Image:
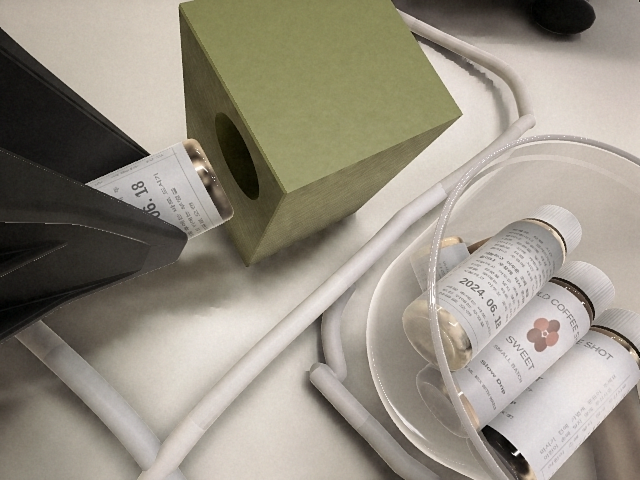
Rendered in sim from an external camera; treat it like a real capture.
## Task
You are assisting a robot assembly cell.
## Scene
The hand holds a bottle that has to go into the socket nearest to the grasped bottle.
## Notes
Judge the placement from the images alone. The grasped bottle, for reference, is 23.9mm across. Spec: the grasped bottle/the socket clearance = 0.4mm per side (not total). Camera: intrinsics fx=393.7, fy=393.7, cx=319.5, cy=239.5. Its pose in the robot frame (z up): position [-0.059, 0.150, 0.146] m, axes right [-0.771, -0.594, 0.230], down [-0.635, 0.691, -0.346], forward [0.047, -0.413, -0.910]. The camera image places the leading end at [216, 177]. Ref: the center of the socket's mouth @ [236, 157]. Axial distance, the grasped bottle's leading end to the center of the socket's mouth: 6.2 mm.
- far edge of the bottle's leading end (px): [215, 176]
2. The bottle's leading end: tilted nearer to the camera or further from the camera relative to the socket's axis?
nearer
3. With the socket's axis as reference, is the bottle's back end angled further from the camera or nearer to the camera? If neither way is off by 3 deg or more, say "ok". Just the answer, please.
further
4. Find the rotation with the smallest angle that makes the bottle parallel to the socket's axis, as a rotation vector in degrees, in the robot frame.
[11, -4, 2]
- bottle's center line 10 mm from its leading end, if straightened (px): [181, 190]
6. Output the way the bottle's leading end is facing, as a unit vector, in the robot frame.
[-0.38, -0.91, 0.20]
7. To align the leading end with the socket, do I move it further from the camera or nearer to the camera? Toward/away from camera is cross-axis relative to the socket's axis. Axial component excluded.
nearer
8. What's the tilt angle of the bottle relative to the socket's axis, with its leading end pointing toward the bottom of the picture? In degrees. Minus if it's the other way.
-3
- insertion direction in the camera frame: [0.82, -0.43, 0.37]
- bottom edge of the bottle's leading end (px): [236, 215]
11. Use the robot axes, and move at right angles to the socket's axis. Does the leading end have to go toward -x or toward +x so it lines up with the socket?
+x
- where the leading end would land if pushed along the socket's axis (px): [237, 168]
